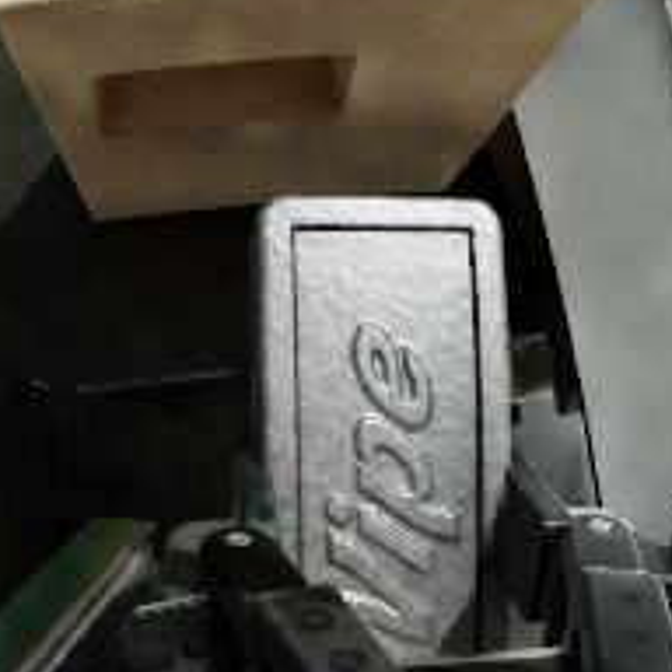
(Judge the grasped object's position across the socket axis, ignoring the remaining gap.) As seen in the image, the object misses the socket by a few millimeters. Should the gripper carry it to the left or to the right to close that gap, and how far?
To the left, 27.2 mm

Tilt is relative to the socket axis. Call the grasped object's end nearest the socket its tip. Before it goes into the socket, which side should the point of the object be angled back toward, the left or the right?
It should be angled back toward the left.

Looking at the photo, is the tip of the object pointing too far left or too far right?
It's pointing too far right.

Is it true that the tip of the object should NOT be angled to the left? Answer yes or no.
no

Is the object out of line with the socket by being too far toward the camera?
No

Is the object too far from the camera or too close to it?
Too far from the camera, by 20.5 mm.
